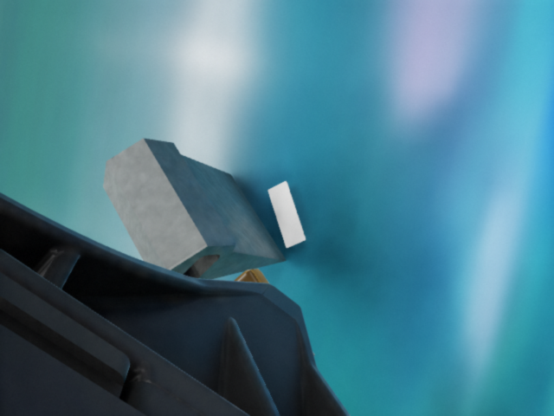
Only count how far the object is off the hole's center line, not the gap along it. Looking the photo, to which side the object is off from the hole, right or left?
Right
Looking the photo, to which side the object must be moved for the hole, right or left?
Left
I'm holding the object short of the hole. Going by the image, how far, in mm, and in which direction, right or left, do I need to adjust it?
9 mm, left
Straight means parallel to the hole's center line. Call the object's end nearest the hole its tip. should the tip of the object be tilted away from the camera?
yes
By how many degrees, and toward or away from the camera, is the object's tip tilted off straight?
4 degrees, toward the camera.
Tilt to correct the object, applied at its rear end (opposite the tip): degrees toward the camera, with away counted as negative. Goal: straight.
4°
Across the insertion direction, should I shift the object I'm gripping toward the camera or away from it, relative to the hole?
I should shift it away from the camera.
